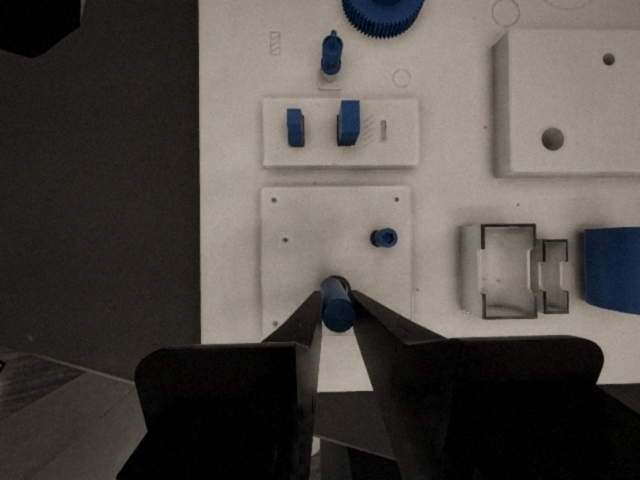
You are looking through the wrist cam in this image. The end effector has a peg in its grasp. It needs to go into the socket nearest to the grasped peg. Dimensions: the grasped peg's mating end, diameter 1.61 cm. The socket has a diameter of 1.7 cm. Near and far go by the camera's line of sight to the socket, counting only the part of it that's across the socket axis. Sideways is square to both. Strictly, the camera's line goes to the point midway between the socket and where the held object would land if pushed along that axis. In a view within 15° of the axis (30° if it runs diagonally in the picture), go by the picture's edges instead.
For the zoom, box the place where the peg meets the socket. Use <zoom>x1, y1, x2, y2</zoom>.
<zoom>290, 240, 390, 340</zoom>
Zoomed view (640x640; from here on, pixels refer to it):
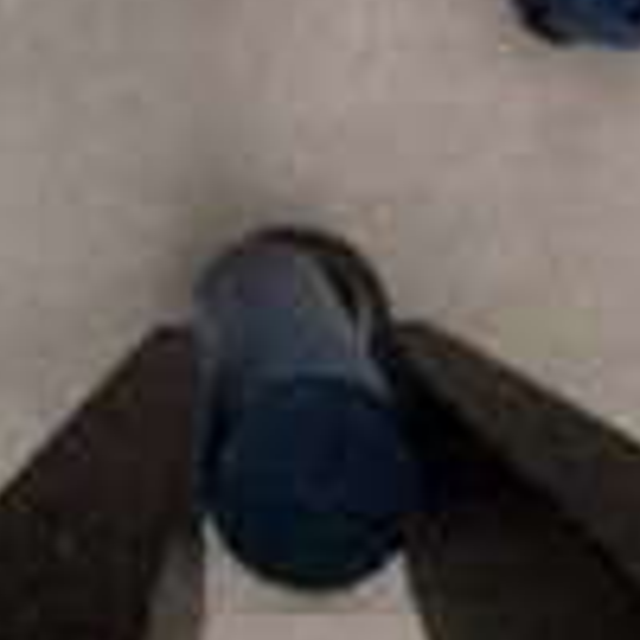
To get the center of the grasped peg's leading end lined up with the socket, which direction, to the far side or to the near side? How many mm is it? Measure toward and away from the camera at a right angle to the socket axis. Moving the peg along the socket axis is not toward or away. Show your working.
Leading end at [261, 308], socket at [296, 323]
Gap along the axis ≈ 1.2 mm
Pushed straight in, it lands at [260, 305]
Its miss has a component of 29.7 px to the near side
Scale that way ≈ 8.72 px/mm
Offset = 29.7 / 8.72 = 3.4 mm
Answer: Far side, 3.4 mm
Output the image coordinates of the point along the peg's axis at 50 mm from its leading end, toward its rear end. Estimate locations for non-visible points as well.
[315, 484]
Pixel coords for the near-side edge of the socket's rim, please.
[270, 253]
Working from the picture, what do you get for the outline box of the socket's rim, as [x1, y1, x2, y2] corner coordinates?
[222, 249, 371, 398]
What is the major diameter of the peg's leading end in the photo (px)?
141 px
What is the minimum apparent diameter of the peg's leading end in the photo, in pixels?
139 px
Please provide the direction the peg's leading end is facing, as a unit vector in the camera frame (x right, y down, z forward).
[-0.02, 0.00, 1.00]
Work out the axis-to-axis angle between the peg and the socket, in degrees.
0 degrees
